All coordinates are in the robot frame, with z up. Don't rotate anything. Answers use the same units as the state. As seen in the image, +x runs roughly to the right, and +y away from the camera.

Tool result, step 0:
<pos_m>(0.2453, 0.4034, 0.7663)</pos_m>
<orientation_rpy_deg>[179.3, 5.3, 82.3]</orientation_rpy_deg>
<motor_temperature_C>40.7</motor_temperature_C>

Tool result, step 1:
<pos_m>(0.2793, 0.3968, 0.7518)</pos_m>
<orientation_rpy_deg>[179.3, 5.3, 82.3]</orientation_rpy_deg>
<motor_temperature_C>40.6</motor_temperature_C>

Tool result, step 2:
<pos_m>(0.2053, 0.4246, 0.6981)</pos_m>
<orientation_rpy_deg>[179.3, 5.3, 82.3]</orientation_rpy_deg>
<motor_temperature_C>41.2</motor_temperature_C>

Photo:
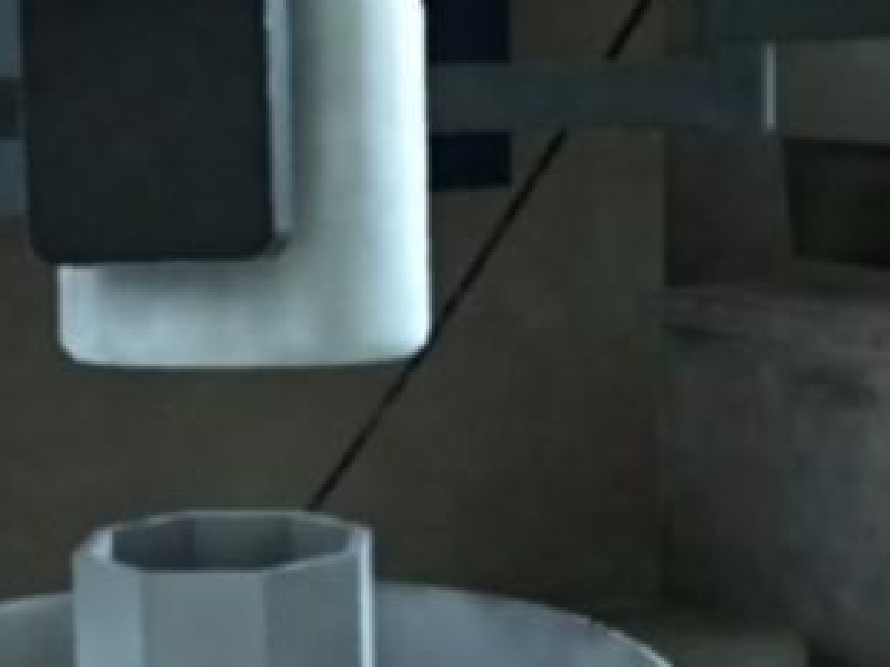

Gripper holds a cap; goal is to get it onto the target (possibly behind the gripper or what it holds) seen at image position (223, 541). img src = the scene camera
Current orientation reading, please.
[179.3, 5.3, 82.3]
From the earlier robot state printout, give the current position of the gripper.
(0.2053, 0.4246, 0.6981)
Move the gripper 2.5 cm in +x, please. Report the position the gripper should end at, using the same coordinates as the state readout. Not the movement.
(0.2303, 0.4246, 0.6981)
